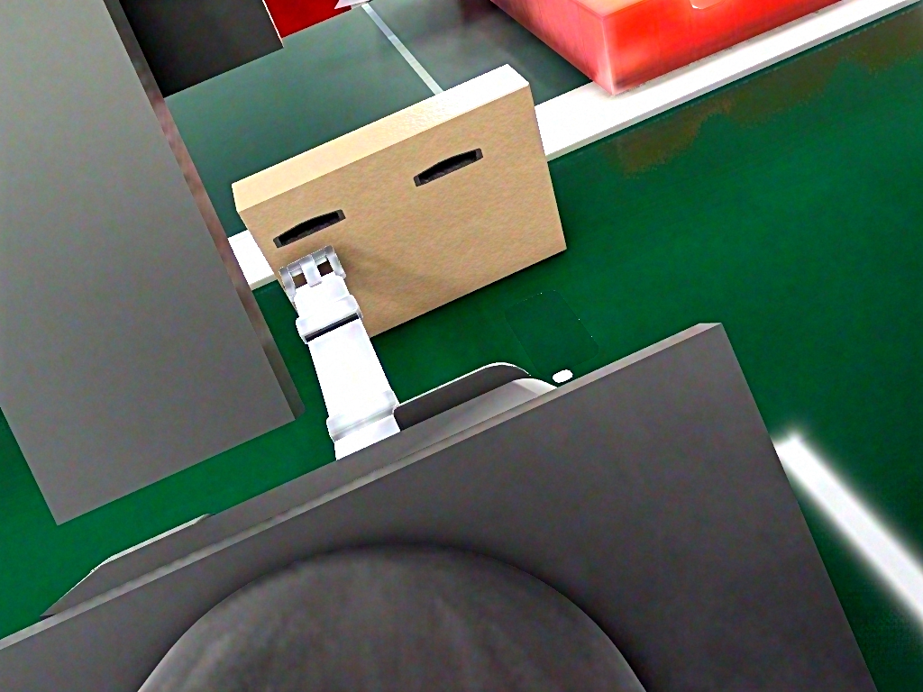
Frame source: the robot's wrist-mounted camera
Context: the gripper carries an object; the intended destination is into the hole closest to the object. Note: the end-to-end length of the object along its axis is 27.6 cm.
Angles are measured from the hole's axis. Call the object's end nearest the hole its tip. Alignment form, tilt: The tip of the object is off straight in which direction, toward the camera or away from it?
The tip is off straight by 4° toward the camera.
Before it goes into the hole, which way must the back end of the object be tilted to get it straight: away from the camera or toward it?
The back end must be tilted 4° toward the camera.
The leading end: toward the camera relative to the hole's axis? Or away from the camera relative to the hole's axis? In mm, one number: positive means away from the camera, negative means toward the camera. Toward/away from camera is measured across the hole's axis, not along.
9
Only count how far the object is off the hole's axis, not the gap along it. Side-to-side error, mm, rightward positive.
-4 mm
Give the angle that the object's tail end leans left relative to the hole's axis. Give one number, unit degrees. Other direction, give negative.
-1
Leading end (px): (305, 257)
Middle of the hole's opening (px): (308, 227)
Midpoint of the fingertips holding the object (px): (405, 534)
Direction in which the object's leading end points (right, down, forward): [-0.33, -0.64, 0.69]
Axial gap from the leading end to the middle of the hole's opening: 3 mm
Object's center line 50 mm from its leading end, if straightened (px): (332, 341)
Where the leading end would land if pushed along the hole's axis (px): (304, 252)
